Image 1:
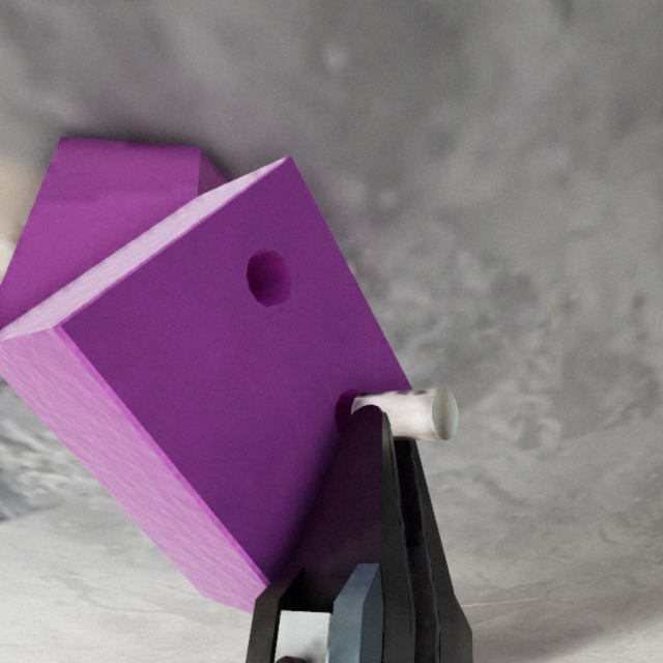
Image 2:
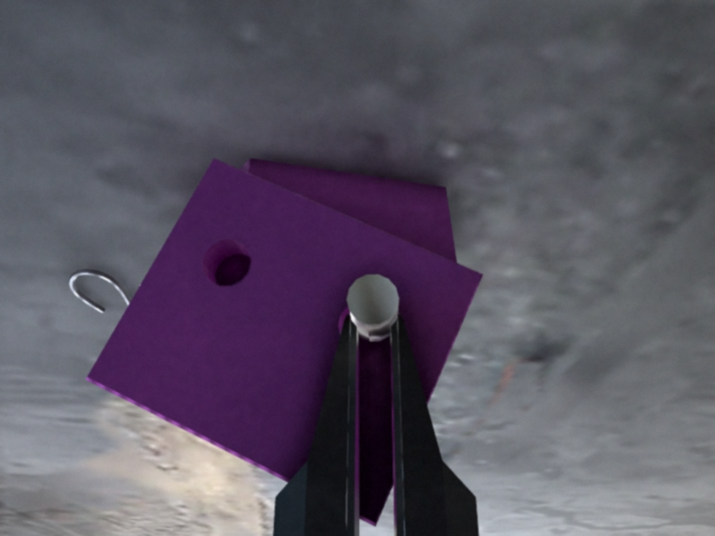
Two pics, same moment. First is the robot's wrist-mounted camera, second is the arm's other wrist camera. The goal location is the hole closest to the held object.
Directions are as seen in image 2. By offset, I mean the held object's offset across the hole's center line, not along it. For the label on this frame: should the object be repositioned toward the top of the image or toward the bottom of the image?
Bottom
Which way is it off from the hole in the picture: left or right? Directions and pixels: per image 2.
Right
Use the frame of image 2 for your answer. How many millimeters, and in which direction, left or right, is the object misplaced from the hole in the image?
2.2 mm, right
